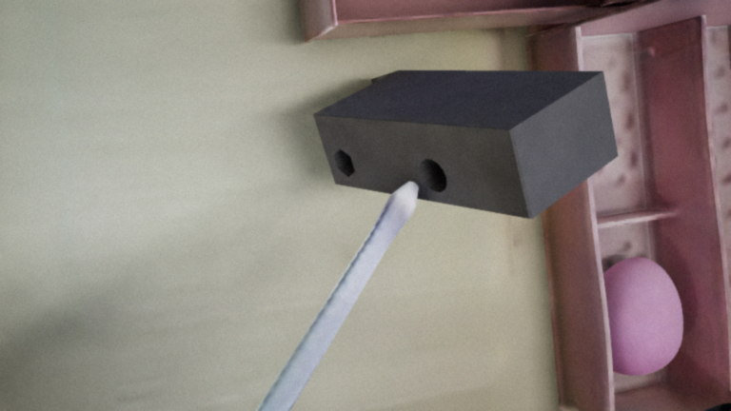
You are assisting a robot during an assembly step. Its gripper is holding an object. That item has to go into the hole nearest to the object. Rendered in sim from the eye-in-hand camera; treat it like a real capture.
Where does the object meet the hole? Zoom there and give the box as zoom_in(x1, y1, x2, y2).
zoom_in(300, 100, 490, 290)
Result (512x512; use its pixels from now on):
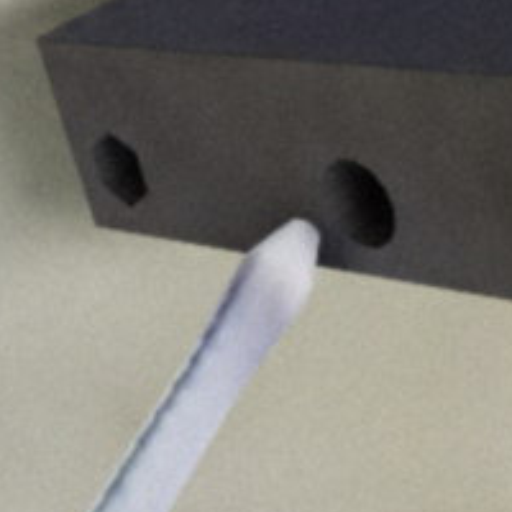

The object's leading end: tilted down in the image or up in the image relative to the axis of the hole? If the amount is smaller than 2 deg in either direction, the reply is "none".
up

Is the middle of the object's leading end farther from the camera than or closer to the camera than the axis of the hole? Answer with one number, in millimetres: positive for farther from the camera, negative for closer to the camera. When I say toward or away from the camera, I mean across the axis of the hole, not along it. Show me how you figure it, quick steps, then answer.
Leading end at (303, 231), hole at (358, 204)
Gap along the axis ≈ 0.7 mm
Pushed straight in, it lands at (308, 229)
Its miss has a component of 56.4 px farther from the camera
Scale that way ≈ 5.27 px/mm
Offset = 56.4 / 5.27 = 10.7 mm
=> +10.7

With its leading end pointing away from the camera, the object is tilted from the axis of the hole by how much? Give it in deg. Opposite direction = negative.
+7
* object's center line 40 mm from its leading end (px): (143, 487)
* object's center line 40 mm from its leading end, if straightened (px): (37, 397)
